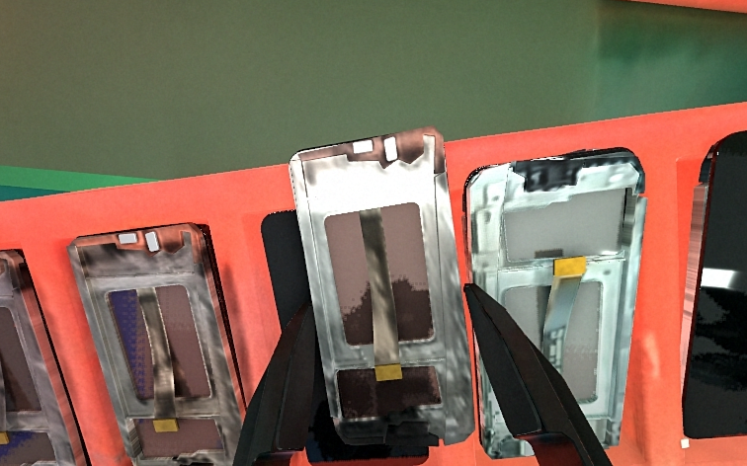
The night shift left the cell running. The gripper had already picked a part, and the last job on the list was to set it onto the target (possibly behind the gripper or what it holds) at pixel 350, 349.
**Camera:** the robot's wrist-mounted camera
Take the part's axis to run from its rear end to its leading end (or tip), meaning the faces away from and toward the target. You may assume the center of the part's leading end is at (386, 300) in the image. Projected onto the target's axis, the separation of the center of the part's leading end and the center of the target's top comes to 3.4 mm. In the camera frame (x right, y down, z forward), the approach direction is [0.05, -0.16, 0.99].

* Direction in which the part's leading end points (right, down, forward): [0.05, -0.13, 0.99]
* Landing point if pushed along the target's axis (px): (385, 297)
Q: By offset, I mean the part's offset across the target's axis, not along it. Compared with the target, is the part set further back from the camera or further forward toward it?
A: Further forward
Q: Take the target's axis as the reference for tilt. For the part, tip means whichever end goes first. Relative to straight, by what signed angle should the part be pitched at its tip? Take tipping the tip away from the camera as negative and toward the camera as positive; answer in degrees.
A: +2°
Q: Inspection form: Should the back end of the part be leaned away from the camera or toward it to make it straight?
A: The back end should be leaned 2° away from the camera.
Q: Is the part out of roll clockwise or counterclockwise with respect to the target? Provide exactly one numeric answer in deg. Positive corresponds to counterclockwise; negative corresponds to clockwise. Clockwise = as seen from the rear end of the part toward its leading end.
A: 1
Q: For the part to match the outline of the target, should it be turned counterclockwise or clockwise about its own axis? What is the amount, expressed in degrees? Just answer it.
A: 1° clockwise
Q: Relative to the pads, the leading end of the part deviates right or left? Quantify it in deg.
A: 0°
